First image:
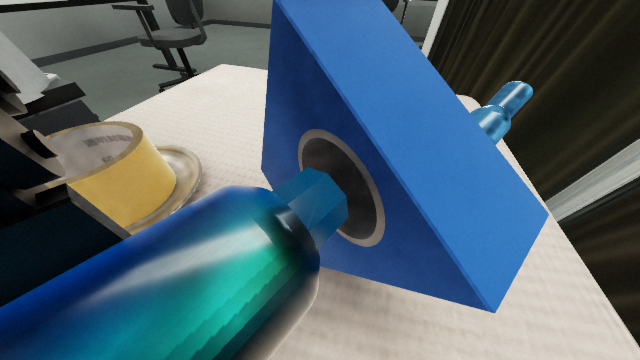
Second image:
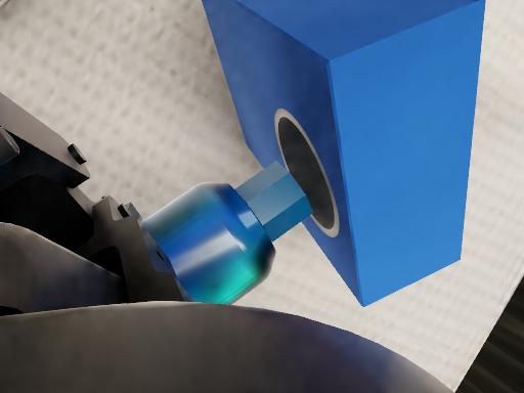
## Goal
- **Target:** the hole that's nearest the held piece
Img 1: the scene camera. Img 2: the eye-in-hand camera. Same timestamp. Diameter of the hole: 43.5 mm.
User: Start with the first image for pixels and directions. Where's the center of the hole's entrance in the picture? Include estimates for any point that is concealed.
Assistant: [332, 190]

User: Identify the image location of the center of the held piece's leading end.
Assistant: [322, 195]

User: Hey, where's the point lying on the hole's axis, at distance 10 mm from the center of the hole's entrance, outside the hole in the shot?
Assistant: [311, 203]

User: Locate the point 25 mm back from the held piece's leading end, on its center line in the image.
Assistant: [265, 244]

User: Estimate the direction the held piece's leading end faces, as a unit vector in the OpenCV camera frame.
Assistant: [0.66, -0.50, 0.56]

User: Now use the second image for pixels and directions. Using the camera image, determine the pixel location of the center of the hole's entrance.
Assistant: [304, 174]

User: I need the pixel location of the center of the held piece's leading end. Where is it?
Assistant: [292, 188]

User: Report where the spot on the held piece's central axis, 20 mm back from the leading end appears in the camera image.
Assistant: [246, 221]

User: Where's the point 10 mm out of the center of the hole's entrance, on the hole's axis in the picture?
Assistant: [279, 185]

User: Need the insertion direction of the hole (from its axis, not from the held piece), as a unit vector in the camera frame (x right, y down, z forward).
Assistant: [0.91, -0.40, 0.13]

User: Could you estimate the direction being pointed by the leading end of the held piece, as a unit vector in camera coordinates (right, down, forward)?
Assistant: [0.81, -0.57, 0.14]

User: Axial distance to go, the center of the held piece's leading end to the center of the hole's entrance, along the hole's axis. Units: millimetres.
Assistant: 6.8 mm

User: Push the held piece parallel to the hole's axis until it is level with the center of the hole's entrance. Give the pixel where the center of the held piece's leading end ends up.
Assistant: [310, 180]

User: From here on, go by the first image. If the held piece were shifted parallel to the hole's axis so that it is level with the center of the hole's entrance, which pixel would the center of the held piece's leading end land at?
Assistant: [337, 187]

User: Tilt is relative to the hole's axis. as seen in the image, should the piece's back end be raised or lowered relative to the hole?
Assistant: it should be raised.

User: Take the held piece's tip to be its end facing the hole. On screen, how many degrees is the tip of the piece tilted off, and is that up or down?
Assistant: 8°, up

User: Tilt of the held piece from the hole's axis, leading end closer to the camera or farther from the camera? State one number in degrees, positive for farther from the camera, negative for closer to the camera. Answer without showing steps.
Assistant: 8

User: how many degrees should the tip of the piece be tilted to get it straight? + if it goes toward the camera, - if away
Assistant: +8°

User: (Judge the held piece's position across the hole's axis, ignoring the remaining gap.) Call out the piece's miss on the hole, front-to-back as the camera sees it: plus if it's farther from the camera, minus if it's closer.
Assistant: -4.7 mm

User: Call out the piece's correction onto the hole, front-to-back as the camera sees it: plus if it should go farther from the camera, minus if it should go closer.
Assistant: +4.7 mm

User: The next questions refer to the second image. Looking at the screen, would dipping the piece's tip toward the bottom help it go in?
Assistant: Yes

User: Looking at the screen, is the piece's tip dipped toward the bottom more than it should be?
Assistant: No

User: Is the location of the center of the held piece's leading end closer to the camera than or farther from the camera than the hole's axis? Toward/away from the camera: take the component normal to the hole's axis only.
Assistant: Closer

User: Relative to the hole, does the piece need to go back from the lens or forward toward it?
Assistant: Back from the lens, 3.6 mm.
